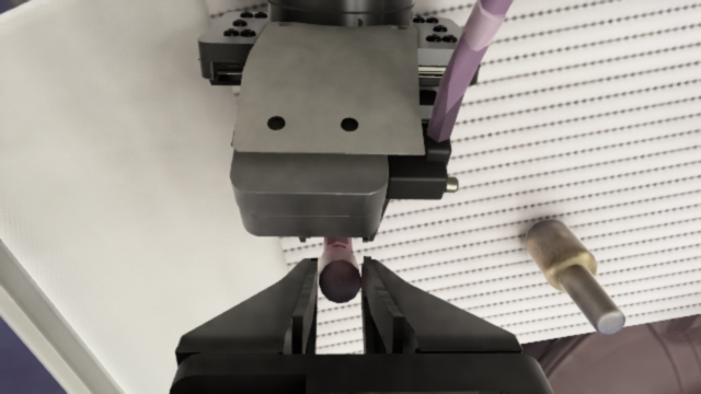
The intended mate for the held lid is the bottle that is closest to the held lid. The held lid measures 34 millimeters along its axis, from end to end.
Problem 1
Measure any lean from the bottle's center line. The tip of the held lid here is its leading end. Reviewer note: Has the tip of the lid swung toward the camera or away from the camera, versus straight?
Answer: The tip has swung 24° away from the camera.

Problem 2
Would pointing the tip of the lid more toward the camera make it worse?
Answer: No

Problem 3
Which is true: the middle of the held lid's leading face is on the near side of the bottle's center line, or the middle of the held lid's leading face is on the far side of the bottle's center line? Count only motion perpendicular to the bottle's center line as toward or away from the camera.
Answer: near side

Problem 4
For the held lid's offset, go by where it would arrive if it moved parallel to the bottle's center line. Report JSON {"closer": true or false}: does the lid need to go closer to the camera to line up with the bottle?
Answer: {"closer": false}

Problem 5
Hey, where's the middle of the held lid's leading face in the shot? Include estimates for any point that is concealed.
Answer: [337, 266]

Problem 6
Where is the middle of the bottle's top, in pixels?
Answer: [338, 253]

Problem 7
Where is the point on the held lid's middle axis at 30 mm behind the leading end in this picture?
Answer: [339, 280]

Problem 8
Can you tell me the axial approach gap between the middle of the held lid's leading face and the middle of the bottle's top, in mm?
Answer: 14.4 mm

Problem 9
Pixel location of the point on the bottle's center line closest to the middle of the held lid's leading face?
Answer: [338, 272]

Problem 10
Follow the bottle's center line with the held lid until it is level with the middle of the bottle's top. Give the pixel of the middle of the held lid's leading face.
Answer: [337, 248]
